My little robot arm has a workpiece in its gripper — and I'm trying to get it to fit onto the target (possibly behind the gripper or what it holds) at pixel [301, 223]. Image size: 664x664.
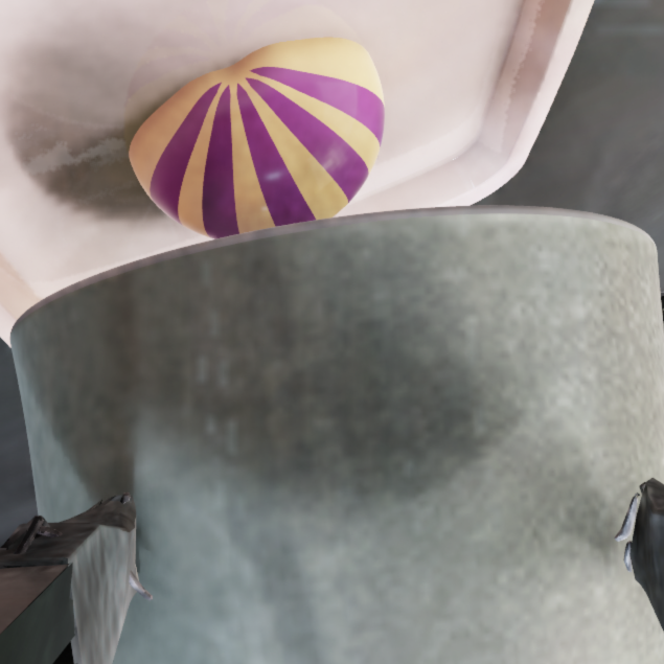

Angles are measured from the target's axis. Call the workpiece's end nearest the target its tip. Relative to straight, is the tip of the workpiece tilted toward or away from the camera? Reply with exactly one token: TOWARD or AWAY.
TOWARD
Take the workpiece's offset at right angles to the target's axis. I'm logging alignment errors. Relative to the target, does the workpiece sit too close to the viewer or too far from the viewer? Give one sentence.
It sits too close to the viewer.
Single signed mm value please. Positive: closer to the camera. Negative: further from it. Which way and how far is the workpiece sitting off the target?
5
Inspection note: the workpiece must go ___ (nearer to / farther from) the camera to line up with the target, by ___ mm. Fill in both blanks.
Farther from, 5 mm
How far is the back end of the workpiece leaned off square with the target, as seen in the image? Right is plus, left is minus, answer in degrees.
-15.3°
